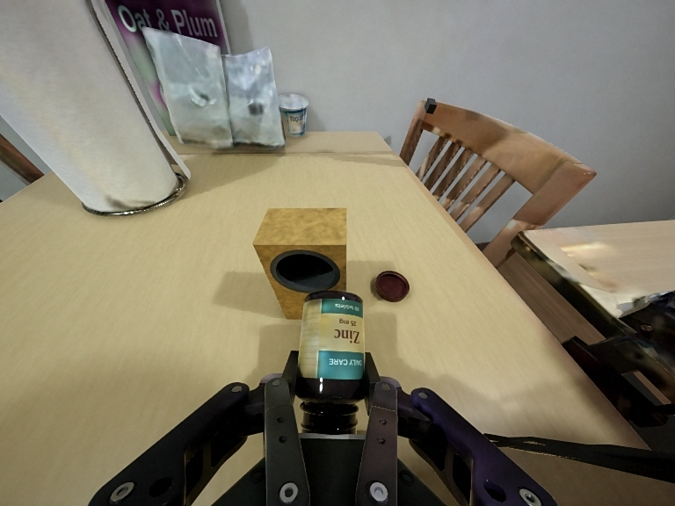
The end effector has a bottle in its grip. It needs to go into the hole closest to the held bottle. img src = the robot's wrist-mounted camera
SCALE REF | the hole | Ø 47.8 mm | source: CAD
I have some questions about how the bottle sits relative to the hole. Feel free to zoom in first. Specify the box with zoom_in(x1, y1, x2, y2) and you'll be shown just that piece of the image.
zoom_in(190, 190, 490, 490)
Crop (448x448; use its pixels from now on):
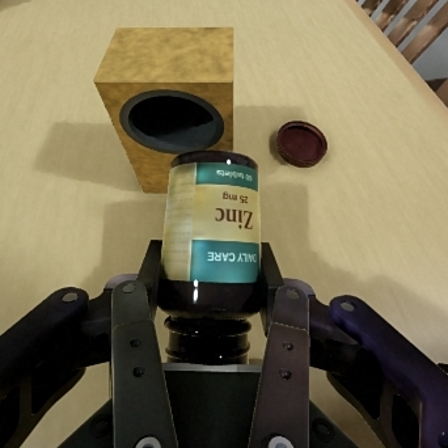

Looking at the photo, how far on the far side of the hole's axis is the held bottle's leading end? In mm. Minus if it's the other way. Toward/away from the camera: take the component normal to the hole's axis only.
8.6

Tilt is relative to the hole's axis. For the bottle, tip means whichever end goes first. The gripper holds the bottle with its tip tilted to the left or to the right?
The tip is tilted to the left.

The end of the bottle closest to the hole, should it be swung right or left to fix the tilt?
It should be swung right.

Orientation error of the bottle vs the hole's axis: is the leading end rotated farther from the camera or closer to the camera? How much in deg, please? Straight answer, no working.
Closer, 15 degrees

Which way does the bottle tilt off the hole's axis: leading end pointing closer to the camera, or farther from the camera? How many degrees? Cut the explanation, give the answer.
Closer, 15 degrees
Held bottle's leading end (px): x=214, y=161
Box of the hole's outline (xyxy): [128, 95, 215, 150]
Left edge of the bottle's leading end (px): x=172, y=159
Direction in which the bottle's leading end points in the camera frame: [0.03, -0.88, 0.47]
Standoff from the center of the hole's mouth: 14.5 mm
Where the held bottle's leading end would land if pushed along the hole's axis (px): x=216, y=139
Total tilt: 16 degrees
